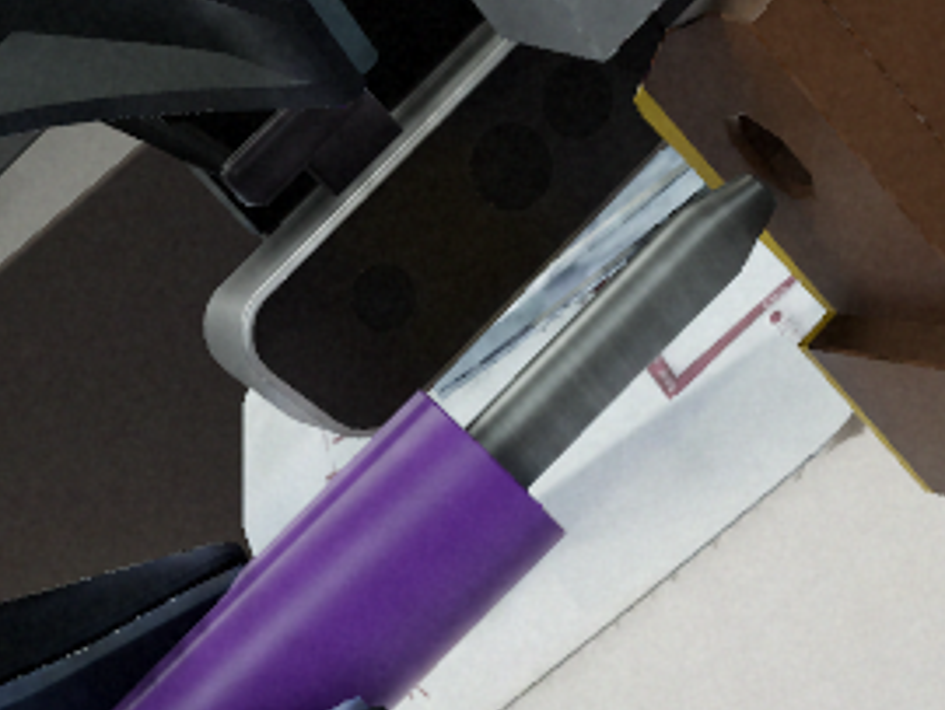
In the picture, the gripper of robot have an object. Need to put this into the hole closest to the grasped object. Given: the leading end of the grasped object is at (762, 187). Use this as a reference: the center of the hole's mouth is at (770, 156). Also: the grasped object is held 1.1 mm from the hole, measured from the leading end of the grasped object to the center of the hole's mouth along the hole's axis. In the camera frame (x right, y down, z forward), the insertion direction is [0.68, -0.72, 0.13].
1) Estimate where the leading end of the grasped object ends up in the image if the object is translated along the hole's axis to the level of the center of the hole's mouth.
(771, 177)

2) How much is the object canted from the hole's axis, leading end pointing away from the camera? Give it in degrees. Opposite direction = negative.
-8

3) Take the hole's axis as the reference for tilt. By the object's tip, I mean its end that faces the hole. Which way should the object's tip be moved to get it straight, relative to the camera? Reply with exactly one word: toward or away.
away

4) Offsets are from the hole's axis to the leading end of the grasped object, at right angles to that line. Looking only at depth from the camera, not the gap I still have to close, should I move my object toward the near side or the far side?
Toward the near side.

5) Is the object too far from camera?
Yes

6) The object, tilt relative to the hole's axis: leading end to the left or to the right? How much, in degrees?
Right, 1°

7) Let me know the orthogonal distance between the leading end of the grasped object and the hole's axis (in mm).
3 mm
